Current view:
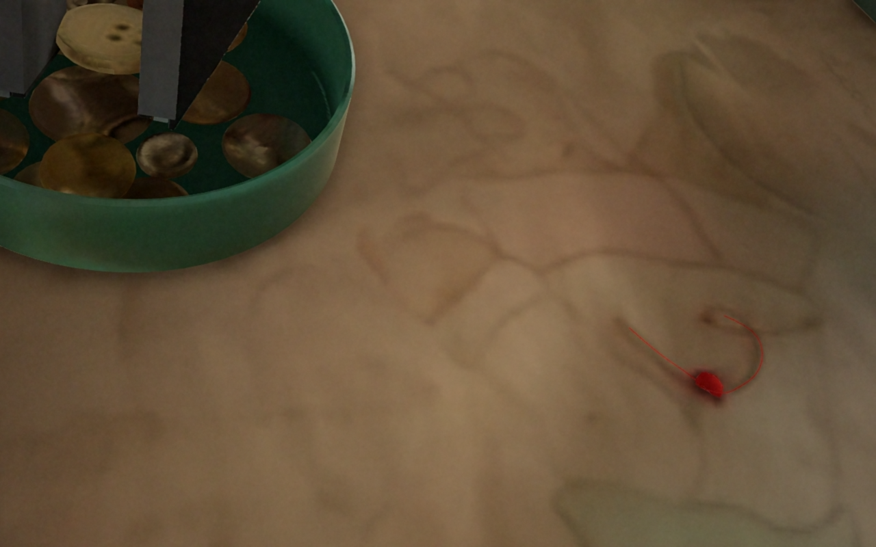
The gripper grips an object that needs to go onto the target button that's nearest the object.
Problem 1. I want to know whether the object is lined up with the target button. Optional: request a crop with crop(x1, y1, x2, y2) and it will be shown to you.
crop(0, 0, 270, 270)
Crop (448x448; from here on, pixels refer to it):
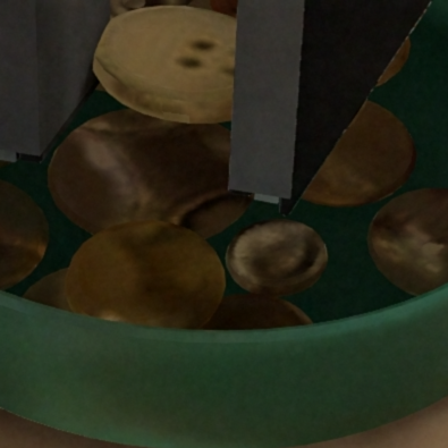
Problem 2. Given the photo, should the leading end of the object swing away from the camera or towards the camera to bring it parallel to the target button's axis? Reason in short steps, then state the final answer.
Leading end at [188, 79]
10 mm back along its center line: [186, 1]
If it were straight, that would be at [184, 7]
The difference has a component of 5.9 px away from the camera
At about 5.95 px/mm, that's 5.9 / 5.95 = 1.0 mm
Its tail end leans asin(1.0 / 10) = 6° that way, so its leading end points towards the camera
=> Away
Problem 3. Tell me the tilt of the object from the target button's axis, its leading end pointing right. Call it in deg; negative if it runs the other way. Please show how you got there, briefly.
Leading end at [188, 79]
10 mm back along its center line: [186, 1]
If it were straight, that would be at [184, 7]
The difference has a component of 2.9 px right
At about 9.82 px/mm, that's 2.9 / 9.82 = 0.3 mm
Its tail end leans asin(0.3 / 10) = 2° that way, so its leading end points left
=> -2
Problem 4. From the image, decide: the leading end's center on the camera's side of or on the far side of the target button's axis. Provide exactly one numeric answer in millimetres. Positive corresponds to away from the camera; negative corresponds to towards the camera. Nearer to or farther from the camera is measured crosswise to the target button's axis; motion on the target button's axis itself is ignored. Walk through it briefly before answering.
Leading end at [188, 79], target button at [153, 168]
Gap along the axis ≈ 9.9 mm
Pushed straight on, it lands at [193, 145]
Its miss has a component of 22.1 px away from the camera
Scale that way ≈ 5.96 px/mm
Offset = 22.1 / 5.96 = 3.7 mm
=> +3.7
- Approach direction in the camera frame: [-0.23, 0.59, 0.77]
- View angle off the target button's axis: 47 degrees
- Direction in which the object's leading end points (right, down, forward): [-0.23, 0.67, 0.71]
